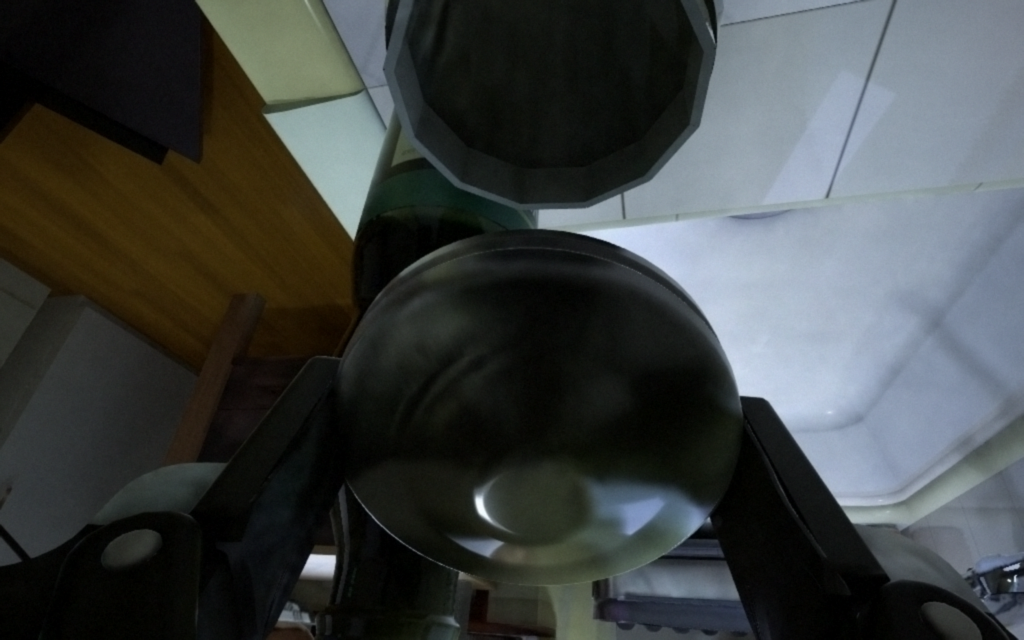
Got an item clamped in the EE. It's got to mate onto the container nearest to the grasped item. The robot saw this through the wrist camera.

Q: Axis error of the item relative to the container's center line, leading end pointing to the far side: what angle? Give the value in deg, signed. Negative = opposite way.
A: +29

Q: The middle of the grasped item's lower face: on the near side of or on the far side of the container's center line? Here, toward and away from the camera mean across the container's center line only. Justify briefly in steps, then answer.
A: Leading end at (533, 405), container at (546, 97)
Gap along the axis ≈ 51.3 mm
Pushed straight on, it lands at (544, 201)
Its miss has a component of 103.1 px to the far side
Scale that way ≈ 3.74 px/mm
Offset = 103.1 / 3.74 = 27.6 mm
Final answer: far side
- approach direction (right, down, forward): [0.07, -0.84, 0.53]
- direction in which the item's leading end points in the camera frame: [0.05, -0.47, 0.88]
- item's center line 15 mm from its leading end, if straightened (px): (529, 488)
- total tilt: 29 deg
